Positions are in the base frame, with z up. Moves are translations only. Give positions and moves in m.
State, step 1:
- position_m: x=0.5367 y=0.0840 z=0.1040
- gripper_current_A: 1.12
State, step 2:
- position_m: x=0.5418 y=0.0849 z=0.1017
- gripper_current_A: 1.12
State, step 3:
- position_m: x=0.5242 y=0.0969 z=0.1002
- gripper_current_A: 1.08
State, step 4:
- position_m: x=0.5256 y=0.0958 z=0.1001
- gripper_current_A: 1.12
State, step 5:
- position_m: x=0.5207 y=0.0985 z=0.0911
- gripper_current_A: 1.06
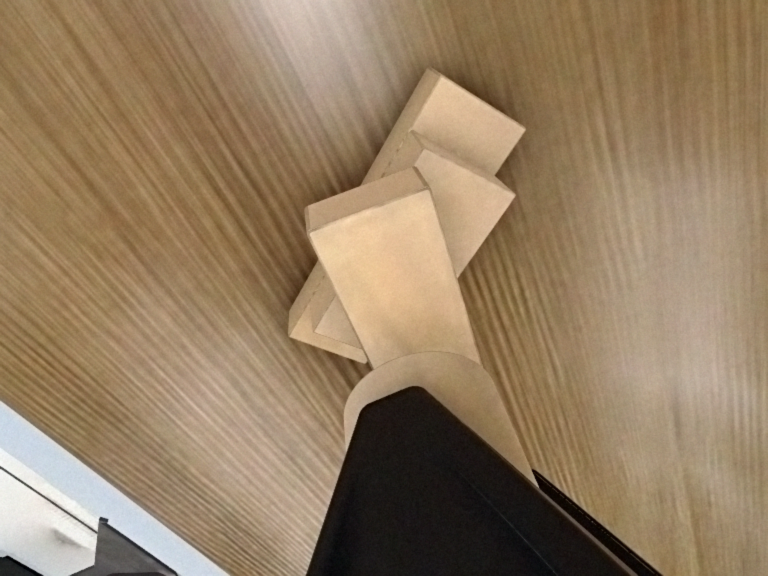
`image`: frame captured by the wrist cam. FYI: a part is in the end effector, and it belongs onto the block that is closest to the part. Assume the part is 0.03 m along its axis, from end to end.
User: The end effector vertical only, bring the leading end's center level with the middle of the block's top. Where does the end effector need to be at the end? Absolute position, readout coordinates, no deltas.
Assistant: x=0.5207 y=0.0985 z=0.0556
